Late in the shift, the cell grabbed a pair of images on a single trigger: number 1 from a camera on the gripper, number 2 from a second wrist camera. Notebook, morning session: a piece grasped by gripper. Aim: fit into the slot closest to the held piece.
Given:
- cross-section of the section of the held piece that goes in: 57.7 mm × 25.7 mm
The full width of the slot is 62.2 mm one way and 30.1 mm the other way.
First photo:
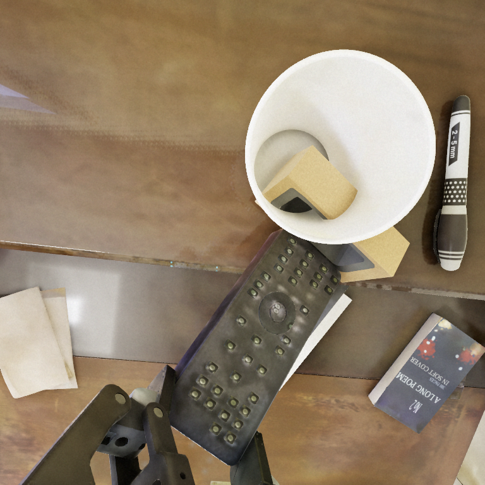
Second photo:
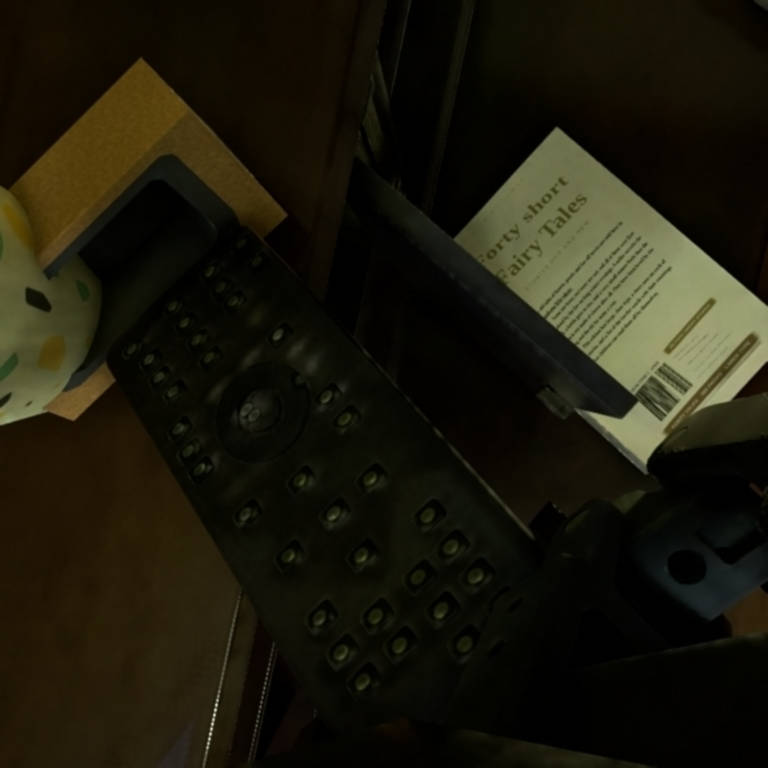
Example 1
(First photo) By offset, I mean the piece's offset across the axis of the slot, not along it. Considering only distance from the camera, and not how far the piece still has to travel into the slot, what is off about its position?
It is too far from the camera
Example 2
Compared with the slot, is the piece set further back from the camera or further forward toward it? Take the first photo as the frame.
Further back
